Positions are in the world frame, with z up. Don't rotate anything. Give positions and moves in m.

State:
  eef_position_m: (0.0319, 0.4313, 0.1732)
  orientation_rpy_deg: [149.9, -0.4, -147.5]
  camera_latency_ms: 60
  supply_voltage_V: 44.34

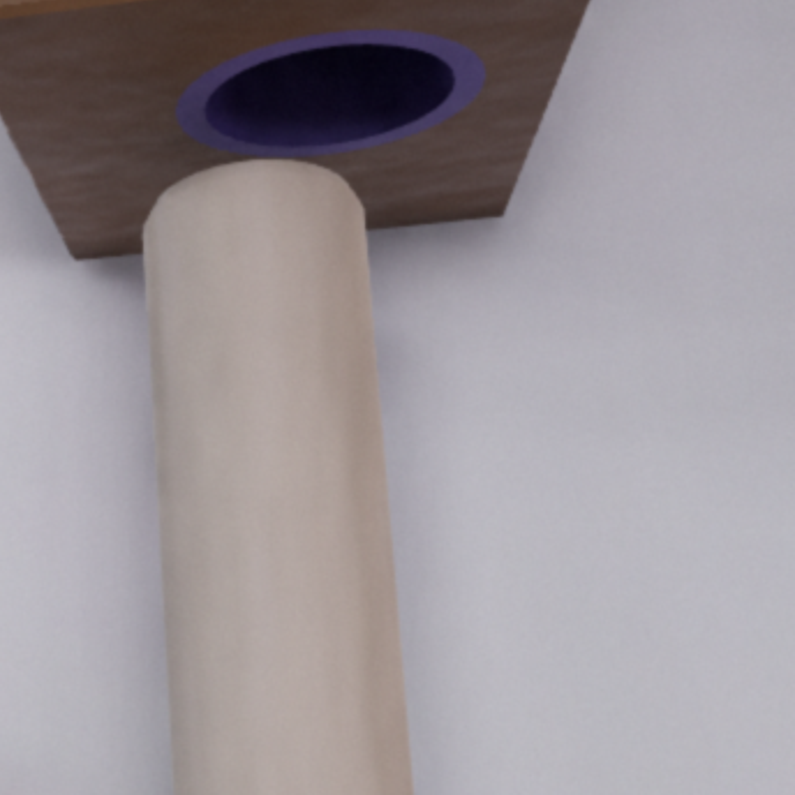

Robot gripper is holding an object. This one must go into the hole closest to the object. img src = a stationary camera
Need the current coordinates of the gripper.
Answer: (0.0319, 0.4313, 0.1732)
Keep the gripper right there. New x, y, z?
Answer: (0.0319, 0.4313, 0.1732)
